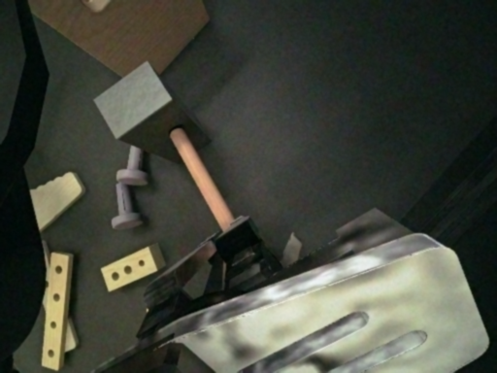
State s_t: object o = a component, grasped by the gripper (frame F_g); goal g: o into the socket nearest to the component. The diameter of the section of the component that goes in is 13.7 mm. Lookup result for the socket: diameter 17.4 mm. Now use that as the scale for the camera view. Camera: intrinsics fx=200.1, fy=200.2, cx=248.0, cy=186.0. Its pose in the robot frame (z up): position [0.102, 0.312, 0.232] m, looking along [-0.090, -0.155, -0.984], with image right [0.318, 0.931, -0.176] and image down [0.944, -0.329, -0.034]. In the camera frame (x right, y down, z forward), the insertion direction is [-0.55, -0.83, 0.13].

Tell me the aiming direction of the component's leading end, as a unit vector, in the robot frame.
[-0.97, -0.23, -0.05]
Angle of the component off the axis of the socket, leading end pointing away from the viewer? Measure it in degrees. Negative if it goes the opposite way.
2.5
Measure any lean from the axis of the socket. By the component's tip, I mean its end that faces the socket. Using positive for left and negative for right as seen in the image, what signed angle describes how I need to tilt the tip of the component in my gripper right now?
2.4°
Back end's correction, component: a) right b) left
a
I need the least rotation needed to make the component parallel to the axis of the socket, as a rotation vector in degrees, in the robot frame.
[-1, 3, 2]
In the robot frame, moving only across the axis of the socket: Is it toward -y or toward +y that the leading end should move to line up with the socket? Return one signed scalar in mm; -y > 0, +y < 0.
-0.8
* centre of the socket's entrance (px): (177, 130)
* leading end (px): (176, 132)
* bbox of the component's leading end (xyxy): [169, 127, 183, 137]
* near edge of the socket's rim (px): (174, 126)
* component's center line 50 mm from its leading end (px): (202, 178)
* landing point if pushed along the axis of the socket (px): (175, 130)
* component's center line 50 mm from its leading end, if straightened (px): (205, 177)
